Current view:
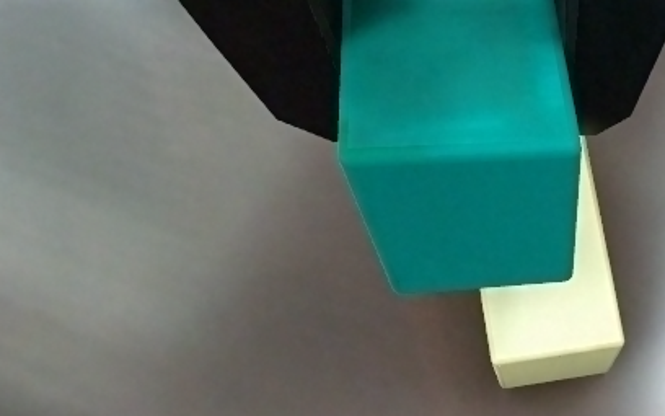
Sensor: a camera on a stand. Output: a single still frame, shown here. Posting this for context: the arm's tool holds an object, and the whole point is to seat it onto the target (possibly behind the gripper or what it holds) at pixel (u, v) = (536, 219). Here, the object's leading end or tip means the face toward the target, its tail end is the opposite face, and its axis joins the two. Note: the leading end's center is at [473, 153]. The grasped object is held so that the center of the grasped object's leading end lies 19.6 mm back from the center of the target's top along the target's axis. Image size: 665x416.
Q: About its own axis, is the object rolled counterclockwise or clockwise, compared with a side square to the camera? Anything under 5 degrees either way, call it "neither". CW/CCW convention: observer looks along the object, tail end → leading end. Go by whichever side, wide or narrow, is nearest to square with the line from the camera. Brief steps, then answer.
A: Across its leading end, its midline runs from [391, 156] to [552, 149]
Square to the camera, that would run from [391, 159] to [552, 147]
So it's rolled about 2° clockwise
Final answer: neither
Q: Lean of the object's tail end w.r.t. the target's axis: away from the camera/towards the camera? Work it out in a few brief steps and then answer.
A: If it were straight, the object would be seen about 32° from end-on
It's seen about 47° from end-on
Its tail end leans 47 - 32 = 15° away from the camera, so its leading end points towards the camera
Final answer: away
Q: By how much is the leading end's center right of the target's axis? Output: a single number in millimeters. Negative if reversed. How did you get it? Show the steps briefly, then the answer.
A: Leading end at [473, 153], target at [536, 219]
Gap along the axis ≈ 19.6 mm
Pushed straight on, it lands at [482, 204]
Its miss has a component of 52.3 px left
Scale that way ≈ 4.67 px/mm
Offset = 52.3 / 4.67 = 11.2 mm
Final answer: -11.2
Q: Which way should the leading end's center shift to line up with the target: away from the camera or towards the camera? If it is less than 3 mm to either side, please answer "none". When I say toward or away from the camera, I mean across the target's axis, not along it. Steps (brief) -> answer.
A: Leading end at [473, 153], target at [536, 219]
Gap along the axis ≈ 19.6 mm
Pushed straight on, it lands at [482, 204]
Its miss has a component of 17.3 px away from the camera
Scale that way ≈ 4.32 px/mm
Offset = 17.3 / 4.32 = 4.0 mm
Final answer: towards
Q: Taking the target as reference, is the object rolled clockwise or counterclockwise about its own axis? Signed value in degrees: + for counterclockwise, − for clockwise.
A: -3
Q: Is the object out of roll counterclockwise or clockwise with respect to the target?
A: clockwise
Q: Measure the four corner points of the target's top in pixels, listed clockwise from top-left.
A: [449, 98], [577, 88], [627, 345], [490, 366]
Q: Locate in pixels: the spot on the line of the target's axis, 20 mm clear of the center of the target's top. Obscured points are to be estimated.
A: [536, 170]
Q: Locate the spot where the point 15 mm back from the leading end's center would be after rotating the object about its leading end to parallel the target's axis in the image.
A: [463, 99]
